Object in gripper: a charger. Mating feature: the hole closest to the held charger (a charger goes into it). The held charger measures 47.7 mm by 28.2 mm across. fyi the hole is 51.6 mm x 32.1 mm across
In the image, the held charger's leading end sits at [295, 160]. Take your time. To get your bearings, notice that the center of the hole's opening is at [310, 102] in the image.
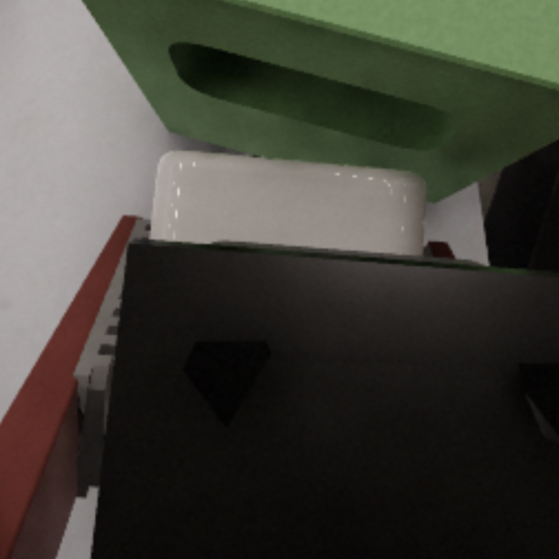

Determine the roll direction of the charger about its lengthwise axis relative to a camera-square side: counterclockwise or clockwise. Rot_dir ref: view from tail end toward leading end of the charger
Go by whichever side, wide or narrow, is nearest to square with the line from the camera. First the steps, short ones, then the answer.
Across its leading end, its midline runs from [170, 149] to [420, 172]
Square to the camera, that would run from [169, 149] to [420, 172]
So it's rolled about 2° counterclockwise
=> counterclockwise
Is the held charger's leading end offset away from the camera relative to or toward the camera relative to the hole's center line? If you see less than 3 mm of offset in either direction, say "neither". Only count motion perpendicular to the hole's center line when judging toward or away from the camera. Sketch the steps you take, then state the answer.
Leading end at [295, 160], hole at [310, 102]
Gap along the axis ≈ 10.0 mm
Pushed straight in, it lands at [308, 110]
Its miss has a component of 8.9 px away from the camera
Scale that way ≈ 1.41 px/mm
Offset = 8.9 / 1.41 = 6.3 mm
=> away
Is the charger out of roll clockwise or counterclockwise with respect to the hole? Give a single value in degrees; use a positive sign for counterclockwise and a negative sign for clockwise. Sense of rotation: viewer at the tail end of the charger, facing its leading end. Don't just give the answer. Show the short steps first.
Across its leading end, its midline runs from [170, 149] to [420, 172]
Matched to the hole, that would run from [169, 149] to [420, 172]
So it's rolled about 2° counterclockwise
=> 2
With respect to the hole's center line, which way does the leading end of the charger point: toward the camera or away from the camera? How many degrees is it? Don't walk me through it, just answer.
toward, 11°
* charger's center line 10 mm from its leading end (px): [290, 215]
